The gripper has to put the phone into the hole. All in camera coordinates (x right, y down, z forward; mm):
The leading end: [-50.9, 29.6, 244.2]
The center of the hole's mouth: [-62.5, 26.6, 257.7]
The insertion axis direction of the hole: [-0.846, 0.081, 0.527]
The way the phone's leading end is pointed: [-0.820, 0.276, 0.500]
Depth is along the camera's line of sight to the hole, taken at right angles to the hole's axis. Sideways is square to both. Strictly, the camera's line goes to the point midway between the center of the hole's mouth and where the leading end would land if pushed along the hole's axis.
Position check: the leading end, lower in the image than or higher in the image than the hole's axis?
lower
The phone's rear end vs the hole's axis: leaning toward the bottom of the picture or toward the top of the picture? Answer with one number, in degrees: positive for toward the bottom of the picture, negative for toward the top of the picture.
-11
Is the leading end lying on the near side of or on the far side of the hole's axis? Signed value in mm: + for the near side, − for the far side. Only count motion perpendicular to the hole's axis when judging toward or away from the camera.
5.0
